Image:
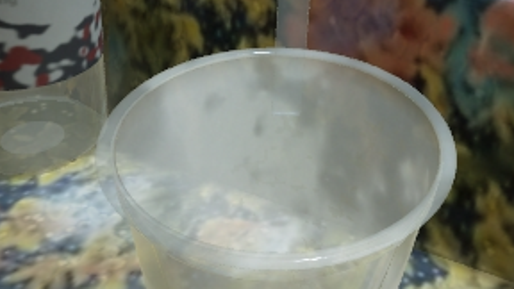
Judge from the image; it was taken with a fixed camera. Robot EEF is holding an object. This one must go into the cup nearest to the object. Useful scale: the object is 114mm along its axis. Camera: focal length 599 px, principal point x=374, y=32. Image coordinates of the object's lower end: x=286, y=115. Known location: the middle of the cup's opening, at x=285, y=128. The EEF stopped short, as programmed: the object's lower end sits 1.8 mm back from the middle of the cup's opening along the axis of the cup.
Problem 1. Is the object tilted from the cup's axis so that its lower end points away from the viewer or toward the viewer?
Toward

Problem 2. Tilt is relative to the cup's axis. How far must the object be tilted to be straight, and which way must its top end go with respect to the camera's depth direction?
5 degrees, top end toward the camera

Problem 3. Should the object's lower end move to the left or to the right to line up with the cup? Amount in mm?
0 mm

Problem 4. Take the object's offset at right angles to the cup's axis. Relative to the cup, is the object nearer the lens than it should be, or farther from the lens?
Farther

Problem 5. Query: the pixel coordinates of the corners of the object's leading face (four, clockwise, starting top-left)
x=271, y=112, x=300, y=113, x=300, y=117, x=271, y=116

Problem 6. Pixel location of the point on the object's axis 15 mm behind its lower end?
x=289, y=58

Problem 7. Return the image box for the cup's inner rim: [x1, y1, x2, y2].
[113, 52, 440, 251]

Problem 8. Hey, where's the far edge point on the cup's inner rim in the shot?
x=289, y=52

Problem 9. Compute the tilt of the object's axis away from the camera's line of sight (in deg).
60

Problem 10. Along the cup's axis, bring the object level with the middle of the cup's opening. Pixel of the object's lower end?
x=285, y=121

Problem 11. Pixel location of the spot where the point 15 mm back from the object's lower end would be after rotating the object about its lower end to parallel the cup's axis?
x=288, y=61
